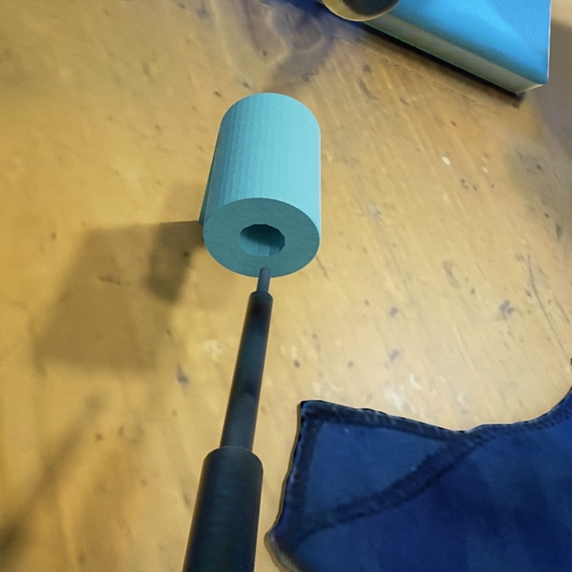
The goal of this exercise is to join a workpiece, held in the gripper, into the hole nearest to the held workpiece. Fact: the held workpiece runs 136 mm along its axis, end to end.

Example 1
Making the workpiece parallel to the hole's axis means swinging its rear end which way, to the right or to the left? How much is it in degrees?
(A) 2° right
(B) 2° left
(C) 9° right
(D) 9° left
A
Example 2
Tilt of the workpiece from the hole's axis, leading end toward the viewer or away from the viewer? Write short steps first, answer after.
If it were straight, the workpiece would be seen about 49° from end-on
It's seen about 35° from end-on
Its rear end leans 49 - 35 = 14° toward the viewer, so its leading end points away from the viewer
So: Away
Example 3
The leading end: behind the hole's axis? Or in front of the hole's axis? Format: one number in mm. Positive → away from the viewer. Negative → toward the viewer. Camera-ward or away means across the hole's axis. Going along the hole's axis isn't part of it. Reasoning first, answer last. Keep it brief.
Leading end at (265, 272), hole at (261, 240)
Gap along the axis ≈ 4.9 mm
Pushed straight in, it lands at (266, 253)
Its miss has a component of 12.4 px away from the viewer
Scale that way ≈ 3.41 px/mm
Offset = 12.4 / 3.41 = 3.6 mm
So: 3.6
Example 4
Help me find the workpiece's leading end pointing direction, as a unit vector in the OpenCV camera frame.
[0.06, -0.59, 0.81]
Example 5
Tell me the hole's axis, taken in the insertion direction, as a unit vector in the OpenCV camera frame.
[0.03, -0.77, 0.63]
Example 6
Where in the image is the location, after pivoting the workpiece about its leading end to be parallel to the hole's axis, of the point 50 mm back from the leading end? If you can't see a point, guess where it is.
(246, 532)
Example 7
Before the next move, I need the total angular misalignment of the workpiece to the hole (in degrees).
14°
